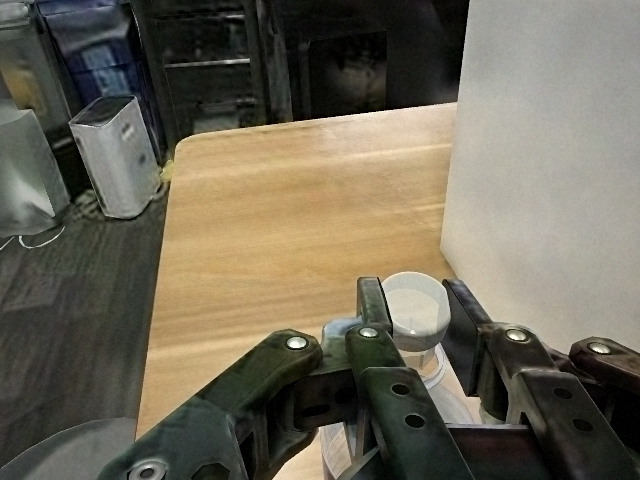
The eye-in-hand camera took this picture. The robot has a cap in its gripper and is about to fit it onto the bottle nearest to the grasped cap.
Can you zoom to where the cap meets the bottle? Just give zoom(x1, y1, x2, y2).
zoom(360, 250, 480, 370)
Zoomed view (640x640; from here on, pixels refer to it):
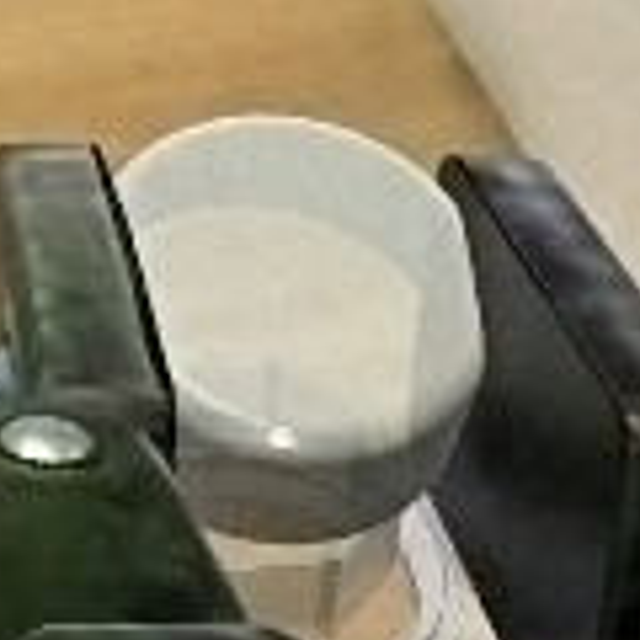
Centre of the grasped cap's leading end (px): [263, 367]
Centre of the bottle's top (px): [249, 455]
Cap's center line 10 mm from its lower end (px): [289, 279]
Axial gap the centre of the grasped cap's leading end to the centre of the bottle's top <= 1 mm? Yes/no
No
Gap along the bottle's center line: 8.0 mm
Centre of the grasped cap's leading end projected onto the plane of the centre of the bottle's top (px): [256, 453]
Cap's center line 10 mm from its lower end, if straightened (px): [273, 252]
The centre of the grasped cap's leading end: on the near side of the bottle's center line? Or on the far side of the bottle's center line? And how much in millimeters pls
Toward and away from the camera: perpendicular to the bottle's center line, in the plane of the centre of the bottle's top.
0.3 mm to the far side
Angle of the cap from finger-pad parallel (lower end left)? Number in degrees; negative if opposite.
-1
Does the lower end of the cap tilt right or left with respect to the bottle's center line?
Left
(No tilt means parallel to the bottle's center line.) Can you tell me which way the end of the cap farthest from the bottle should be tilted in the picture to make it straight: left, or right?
Left
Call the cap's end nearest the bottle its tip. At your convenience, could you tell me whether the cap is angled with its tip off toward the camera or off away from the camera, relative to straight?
Away
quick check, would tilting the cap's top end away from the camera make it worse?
no
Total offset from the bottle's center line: 0.5 mm
